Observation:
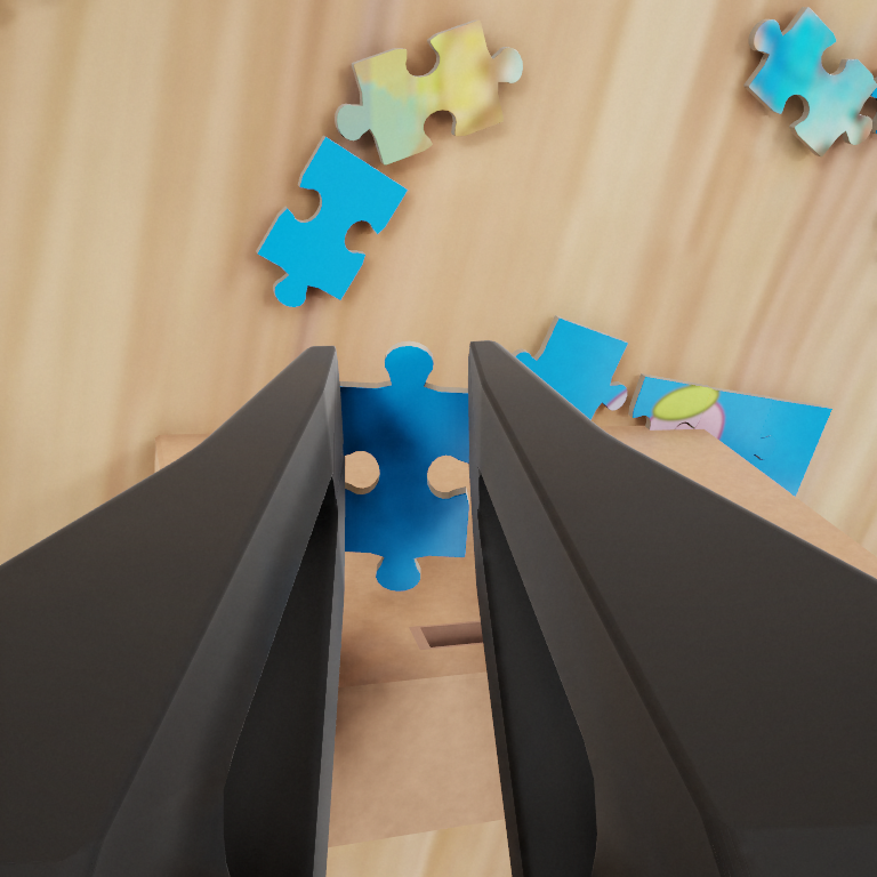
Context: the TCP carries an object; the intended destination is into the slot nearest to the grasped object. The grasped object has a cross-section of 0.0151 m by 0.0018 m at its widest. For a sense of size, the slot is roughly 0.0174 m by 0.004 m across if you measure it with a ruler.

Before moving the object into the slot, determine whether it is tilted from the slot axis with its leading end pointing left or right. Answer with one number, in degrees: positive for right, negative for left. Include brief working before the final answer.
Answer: Leading end at (397, 587)
30 mm back along its center line: (410, 343)
If it were straight, that would be at (426, 345)
The difference has a component of 16.3 px left
At about 9.46 px/mm, that's 16.3 / 9.46 = 1.7 mm
Its tail end leans asin(1.7 / 30) = 3° that way, so its leading end points right
=> +3
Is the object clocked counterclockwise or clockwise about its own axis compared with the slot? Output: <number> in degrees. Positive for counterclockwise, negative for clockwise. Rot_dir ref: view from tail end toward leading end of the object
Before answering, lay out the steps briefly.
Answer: Across its leading end, its midline runs from (376, 586) to (418, 588)
Matched to the slot, that would run from (377, 589) to (417, 585)
So it's rolled about 18° clockwise
=> -18
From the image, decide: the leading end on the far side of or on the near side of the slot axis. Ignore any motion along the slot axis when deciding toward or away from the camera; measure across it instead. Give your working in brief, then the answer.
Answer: Leading end at (397, 587), slot at (493, 631)
Gap along the axis ≈ 4.9 mm
Pushed straight in, it lands at (393, 622)
Its miss has a component of 6.2 px to the near side
Scale that way ≈ 4.72 px/mm
Offset = 6.2 / 4.72 = 1.3 mm
=> Near side
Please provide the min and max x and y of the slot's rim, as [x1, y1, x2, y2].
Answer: [419, 615, 565, 647]
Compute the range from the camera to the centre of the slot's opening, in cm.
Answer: 12.1 cm
